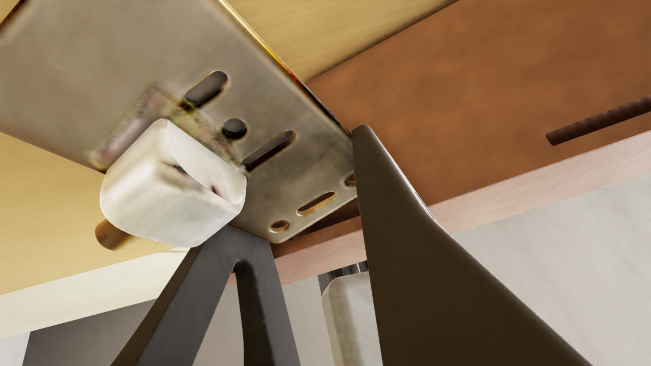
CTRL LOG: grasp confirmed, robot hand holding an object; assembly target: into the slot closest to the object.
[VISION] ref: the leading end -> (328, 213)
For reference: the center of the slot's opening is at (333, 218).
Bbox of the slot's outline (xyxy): [277, 189, 399, 244]
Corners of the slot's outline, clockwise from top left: (277, 233), (395, 189), (399, 201), (278, 244)
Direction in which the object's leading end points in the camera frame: [0.55, 0.43, 0.72]
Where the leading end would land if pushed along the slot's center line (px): (340, 220)

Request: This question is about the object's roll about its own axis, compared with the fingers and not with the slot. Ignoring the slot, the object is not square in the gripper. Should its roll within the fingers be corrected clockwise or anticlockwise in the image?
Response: Clockwise

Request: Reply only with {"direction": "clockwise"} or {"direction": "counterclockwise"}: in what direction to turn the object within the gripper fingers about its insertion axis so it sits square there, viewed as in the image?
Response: {"direction": "clockwise"}

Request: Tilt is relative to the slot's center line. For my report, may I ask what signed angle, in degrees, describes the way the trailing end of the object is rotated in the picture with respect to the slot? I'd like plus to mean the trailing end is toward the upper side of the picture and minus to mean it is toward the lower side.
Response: +5.9°

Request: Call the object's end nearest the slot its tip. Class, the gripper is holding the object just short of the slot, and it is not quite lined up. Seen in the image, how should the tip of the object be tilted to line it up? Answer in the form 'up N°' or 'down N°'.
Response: up 5.9°

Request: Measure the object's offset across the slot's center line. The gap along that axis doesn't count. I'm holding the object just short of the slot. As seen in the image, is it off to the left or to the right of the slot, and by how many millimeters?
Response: To the right, 2.1 mm

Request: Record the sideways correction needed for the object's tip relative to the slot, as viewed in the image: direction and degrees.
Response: Left, 7.9°

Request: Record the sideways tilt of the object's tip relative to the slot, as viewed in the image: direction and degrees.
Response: Right, 7.9°

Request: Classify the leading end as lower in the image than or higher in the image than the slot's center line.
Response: Lower

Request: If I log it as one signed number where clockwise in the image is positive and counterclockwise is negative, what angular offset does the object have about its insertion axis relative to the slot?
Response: -7.8°

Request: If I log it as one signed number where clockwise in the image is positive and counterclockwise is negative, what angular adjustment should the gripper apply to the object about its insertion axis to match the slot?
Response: 7.8°
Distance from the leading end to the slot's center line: 2.3 mm
